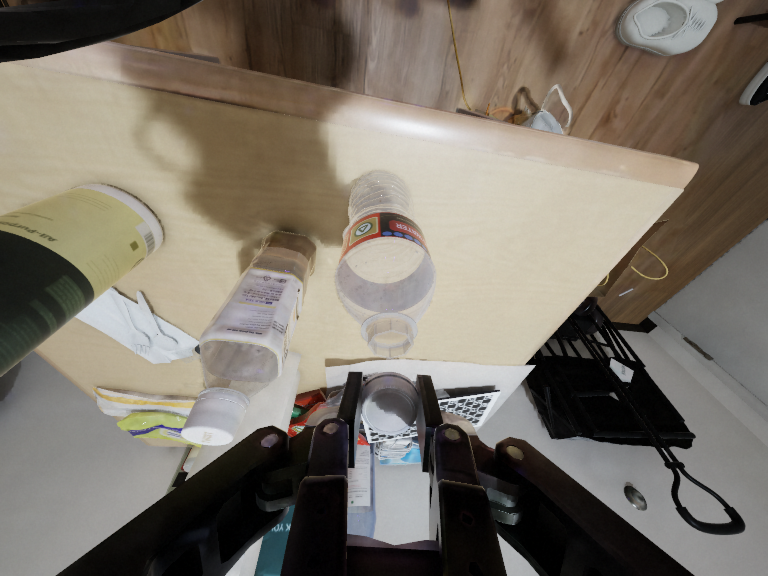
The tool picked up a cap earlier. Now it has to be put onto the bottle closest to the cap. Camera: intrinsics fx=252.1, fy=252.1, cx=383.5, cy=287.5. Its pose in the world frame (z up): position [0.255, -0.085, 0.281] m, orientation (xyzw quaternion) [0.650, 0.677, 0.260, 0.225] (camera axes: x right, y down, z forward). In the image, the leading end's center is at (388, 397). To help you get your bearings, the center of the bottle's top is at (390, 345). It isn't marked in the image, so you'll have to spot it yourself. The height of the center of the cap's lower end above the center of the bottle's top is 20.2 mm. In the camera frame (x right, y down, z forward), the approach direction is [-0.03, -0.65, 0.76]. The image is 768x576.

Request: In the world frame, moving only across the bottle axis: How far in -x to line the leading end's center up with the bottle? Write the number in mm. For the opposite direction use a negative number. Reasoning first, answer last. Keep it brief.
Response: Move right ≈ 2.4 mm, along [-0.10, 1.00, 0.00]
Move away from the camera ≈ -14.7 mm, along [1.00, 0.10, 0.00]
x: 2.4 × -0.1 + -14.7 × 1.0 = -14.9 mm
=> +14.9
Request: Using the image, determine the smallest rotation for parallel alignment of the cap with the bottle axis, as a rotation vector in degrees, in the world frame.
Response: [-5, 31, 0]
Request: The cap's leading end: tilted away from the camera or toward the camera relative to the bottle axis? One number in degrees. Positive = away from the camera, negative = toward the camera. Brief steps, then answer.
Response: If it were straight, the cap would be seen about 64° from end-on
It's seen about 32° from end-on
Its tail end leans 64 - 32 = 32° toward the camera, so its leading end points away from the camera
=> +32
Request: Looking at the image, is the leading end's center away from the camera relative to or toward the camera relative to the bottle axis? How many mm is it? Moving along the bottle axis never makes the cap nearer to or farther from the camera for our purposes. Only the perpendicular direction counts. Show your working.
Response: Leading end at (388, 397), bottle at (390, 345)
Gap along the axis ≈ 20.2 mm
Pushed straight on, it lands at (387, 361)
Its miss has a component of 16.2 px away from the camera
Scale that way ≈ 1.1 px/mm
Offset = 16.2 / 1.1 = 14.7 mm
=> 14.7 mm away
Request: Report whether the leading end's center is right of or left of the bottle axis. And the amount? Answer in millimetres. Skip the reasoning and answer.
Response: 2.4 mm left
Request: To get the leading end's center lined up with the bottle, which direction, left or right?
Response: Right
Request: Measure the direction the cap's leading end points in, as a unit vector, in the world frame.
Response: [0.52, 0.08, -0.85]
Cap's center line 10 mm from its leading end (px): (388, 410)
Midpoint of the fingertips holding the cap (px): (388, 389)
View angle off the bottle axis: 53°
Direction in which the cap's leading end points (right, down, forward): [0.02, -0.15, 0.99]
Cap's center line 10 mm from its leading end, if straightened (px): (390, 418)
